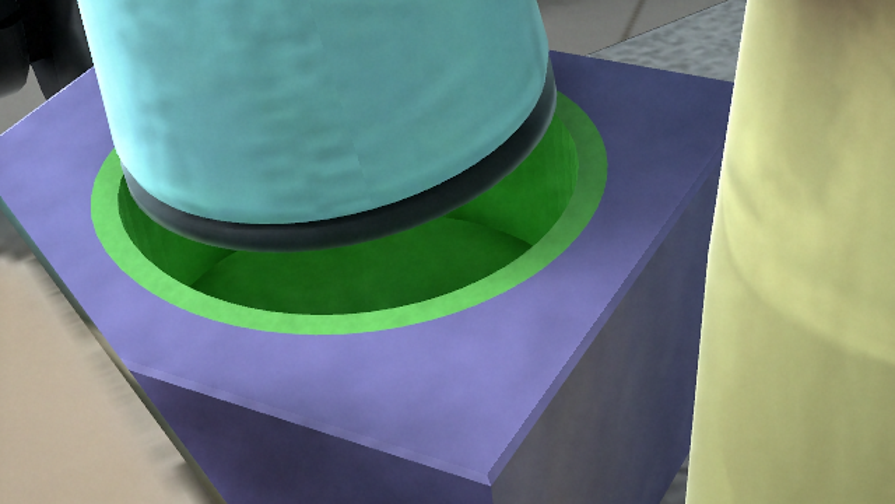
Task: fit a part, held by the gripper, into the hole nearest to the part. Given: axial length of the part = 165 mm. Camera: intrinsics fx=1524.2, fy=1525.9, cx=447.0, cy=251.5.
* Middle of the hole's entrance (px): (342, 173)
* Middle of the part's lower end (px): (334, 127)
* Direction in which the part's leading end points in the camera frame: [0.21, 0.80, 0.56]
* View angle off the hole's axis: 58°
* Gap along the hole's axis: 0.41 cm
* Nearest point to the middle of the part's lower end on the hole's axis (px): (338, 152)
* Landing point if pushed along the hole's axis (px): (338, 149)
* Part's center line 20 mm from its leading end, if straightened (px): (316, 16)
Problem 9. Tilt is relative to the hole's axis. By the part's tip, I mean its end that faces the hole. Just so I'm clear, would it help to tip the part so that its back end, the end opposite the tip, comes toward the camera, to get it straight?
Yes
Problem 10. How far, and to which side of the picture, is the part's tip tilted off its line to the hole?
6° to the right
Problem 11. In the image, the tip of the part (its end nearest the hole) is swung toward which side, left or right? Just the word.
right
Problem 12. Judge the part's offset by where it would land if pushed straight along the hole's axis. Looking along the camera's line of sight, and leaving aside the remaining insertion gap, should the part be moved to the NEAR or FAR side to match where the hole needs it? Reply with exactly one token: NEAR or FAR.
NEAR
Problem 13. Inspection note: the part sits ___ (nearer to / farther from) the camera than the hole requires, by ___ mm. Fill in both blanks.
Farther from, 7.6 mm
